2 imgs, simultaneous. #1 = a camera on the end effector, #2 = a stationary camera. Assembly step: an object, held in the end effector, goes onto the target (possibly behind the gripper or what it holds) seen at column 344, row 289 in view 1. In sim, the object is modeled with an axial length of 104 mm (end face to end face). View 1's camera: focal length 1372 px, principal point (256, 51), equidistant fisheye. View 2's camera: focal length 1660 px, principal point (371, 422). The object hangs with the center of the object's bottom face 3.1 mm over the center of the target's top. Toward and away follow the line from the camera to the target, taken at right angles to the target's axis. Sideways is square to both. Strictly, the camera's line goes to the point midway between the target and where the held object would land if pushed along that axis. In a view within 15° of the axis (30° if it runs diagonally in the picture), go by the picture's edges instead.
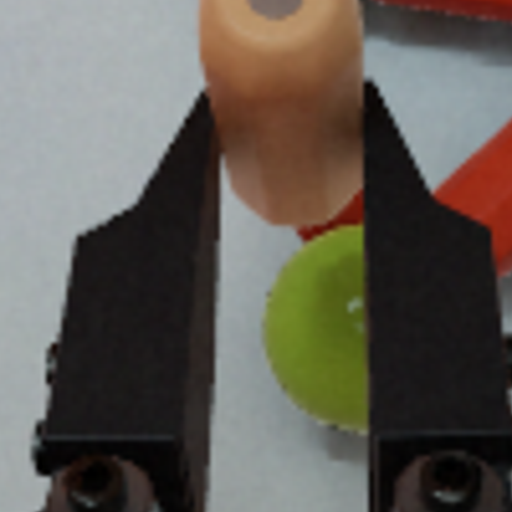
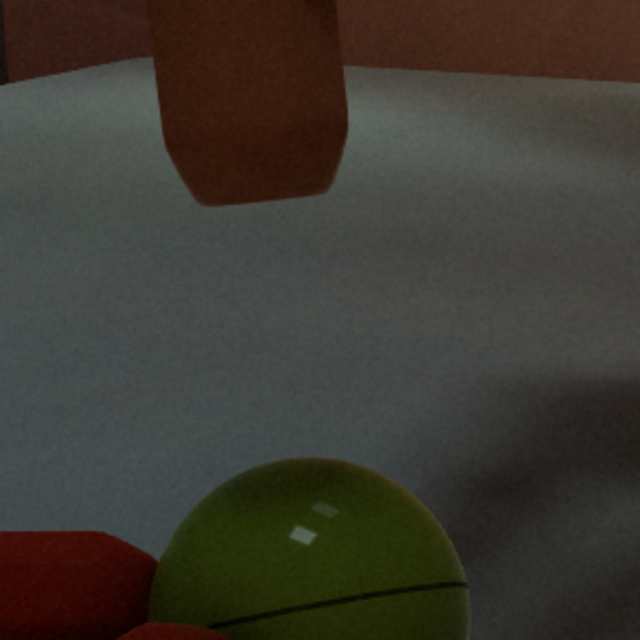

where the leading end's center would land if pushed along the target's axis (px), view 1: (310, 255)
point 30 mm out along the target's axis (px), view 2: (296, 183)
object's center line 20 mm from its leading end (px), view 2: (272, 268)
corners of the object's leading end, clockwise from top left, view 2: (196, 464), (391, 442), (407, 475), (186, 500)
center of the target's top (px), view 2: (305, 468)

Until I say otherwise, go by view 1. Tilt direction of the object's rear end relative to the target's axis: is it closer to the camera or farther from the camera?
closer

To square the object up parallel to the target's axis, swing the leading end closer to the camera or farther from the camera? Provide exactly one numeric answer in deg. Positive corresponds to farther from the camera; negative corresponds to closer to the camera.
-10
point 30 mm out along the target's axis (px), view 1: (294, 206)

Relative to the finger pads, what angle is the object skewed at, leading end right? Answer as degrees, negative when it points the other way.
0
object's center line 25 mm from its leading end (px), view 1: (298, 186)

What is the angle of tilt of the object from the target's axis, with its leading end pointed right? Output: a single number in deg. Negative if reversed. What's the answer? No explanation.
-8

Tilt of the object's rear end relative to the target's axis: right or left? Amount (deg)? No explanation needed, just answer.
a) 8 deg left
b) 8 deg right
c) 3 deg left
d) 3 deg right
b
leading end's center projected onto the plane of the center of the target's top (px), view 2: (296, 498)

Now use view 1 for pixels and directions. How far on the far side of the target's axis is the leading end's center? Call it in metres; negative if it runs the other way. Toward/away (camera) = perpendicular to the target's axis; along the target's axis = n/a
0.0081

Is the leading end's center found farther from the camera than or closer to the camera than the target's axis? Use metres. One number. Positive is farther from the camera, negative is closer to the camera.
0.0081
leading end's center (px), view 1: (306, 247)
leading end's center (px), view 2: (295, 469)
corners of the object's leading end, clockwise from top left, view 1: (300, 161), (400, 240), (311, 338), (211, 253)

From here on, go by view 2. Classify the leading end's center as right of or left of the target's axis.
left
